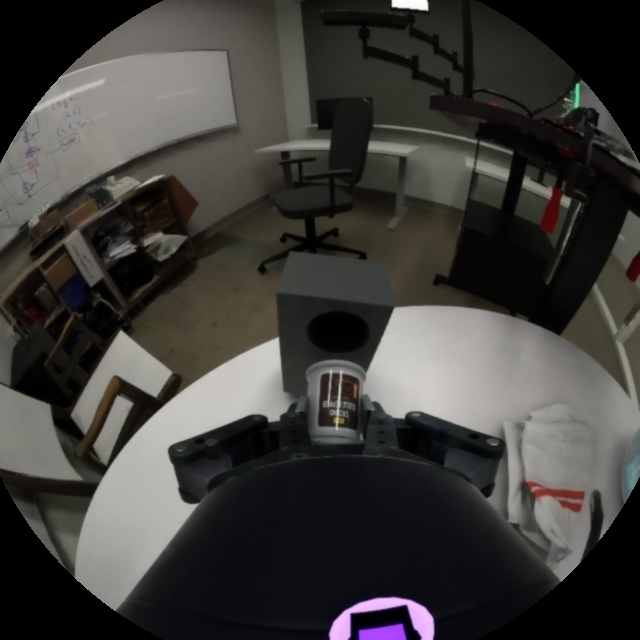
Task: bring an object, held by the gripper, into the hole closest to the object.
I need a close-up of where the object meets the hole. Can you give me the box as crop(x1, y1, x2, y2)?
crop(240, 280, 450, 490)
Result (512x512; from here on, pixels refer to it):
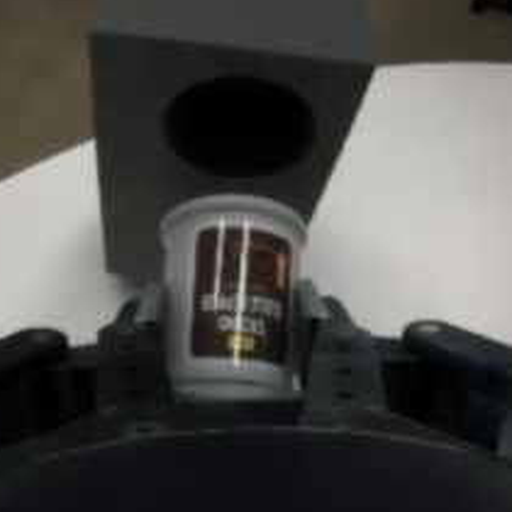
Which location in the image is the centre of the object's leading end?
(234, 230)
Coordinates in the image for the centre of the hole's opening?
(239, 132)
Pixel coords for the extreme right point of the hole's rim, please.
(316, 135)
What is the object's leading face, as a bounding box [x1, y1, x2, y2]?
[162, 192, 307, 261]
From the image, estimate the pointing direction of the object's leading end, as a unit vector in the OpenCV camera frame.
[0.08, -0.76, 0.64]
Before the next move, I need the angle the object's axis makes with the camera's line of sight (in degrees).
62
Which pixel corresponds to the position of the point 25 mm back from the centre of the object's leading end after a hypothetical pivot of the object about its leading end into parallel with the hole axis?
(230, 305)
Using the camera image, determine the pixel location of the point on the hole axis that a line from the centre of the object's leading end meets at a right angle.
(236, 184)
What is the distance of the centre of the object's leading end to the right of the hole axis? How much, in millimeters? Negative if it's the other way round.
0.0
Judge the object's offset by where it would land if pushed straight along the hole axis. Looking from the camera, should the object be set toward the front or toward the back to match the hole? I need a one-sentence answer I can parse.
It should be set toward the front.
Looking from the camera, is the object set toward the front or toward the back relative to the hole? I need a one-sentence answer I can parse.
It is set toward the back.
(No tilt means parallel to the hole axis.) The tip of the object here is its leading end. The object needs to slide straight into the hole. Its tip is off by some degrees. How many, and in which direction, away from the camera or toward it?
3 degrees, toward the camera.
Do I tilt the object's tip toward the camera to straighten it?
No.
